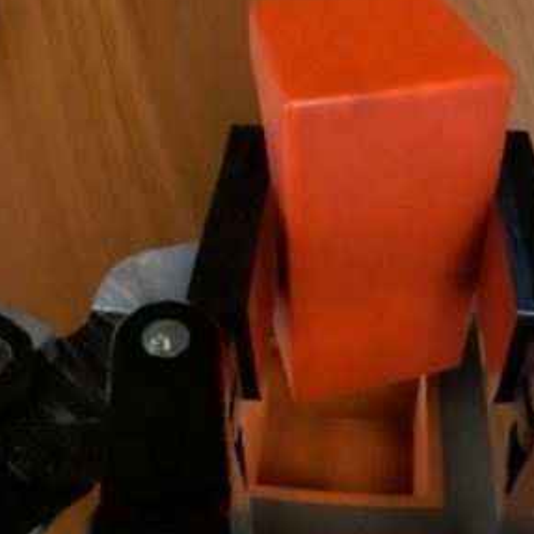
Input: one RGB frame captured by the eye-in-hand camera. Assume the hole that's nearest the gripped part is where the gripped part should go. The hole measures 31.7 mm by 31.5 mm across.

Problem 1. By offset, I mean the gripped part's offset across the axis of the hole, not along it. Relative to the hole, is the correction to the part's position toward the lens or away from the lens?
Toward the lens
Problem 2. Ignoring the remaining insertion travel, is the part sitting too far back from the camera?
Yes.
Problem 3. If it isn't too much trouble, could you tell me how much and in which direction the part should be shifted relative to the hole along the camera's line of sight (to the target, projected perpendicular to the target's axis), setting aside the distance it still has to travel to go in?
13.8 mm toward the camera
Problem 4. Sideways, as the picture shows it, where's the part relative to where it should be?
Too far right
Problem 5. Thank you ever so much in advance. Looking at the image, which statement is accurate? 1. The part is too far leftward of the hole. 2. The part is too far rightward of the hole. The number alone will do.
2
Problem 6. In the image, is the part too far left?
No
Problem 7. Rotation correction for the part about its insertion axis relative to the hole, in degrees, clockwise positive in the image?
+18.9
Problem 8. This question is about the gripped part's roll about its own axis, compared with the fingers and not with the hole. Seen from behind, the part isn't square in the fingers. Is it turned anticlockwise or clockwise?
anticlockwise
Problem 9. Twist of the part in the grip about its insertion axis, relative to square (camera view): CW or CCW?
CCW
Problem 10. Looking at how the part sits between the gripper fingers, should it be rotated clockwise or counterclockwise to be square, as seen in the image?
Clockwise
